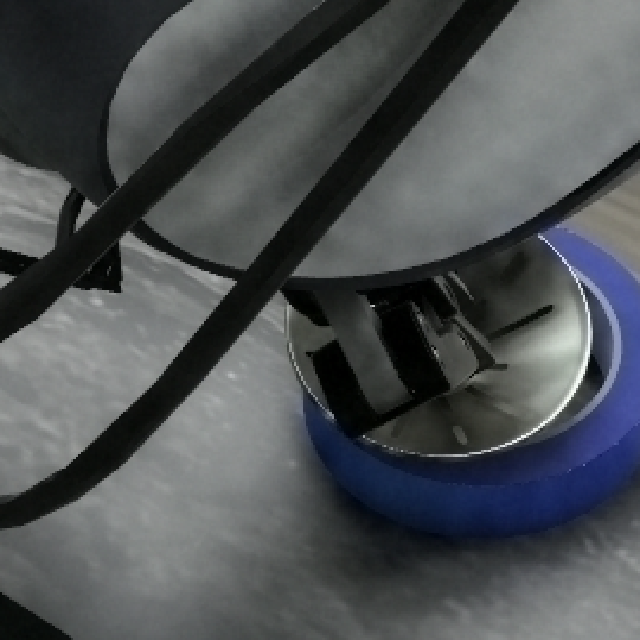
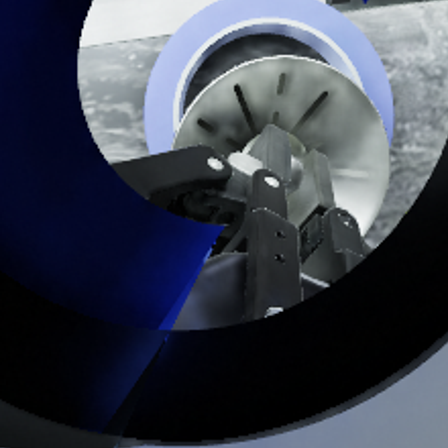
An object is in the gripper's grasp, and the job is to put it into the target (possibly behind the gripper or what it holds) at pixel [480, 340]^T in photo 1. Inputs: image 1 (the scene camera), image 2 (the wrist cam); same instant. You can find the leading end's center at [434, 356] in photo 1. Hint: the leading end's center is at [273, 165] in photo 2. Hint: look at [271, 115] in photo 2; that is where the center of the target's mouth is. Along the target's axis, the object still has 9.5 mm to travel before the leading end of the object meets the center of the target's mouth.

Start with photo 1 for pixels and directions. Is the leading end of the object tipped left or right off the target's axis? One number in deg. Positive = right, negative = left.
-4
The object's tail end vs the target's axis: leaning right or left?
Right
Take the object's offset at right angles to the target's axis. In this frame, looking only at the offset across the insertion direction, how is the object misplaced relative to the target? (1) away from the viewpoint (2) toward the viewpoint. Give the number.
2
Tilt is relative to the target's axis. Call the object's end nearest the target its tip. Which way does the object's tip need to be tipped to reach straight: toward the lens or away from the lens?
Toward the lens, by 9°.
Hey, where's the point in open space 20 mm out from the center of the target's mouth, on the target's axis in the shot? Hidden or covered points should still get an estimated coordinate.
[482, 293]
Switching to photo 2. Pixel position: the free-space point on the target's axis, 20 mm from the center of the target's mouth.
[277, 114]
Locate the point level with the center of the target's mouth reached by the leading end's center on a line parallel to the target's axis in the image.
[271, 163]
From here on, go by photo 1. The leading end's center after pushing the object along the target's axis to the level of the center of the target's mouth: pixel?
[434, 378]
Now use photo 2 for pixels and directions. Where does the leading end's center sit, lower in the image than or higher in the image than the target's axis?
Lower
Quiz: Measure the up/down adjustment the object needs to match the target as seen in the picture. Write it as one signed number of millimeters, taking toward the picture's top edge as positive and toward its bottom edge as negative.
+19.8 mm
